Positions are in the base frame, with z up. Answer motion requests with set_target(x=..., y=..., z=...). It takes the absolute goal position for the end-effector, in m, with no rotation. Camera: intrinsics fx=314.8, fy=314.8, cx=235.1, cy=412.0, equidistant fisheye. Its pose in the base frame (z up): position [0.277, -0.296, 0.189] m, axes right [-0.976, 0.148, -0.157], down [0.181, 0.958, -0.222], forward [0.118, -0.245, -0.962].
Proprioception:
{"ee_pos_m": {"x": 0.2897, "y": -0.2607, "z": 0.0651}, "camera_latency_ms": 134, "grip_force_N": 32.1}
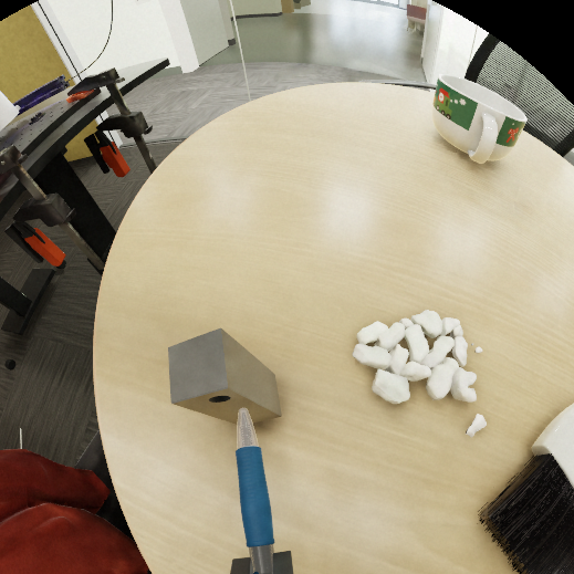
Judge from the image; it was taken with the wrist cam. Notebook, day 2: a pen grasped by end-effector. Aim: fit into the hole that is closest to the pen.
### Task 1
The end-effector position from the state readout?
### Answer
{"x": 0.2897, "y": -0.2607, "z": 0.0651}
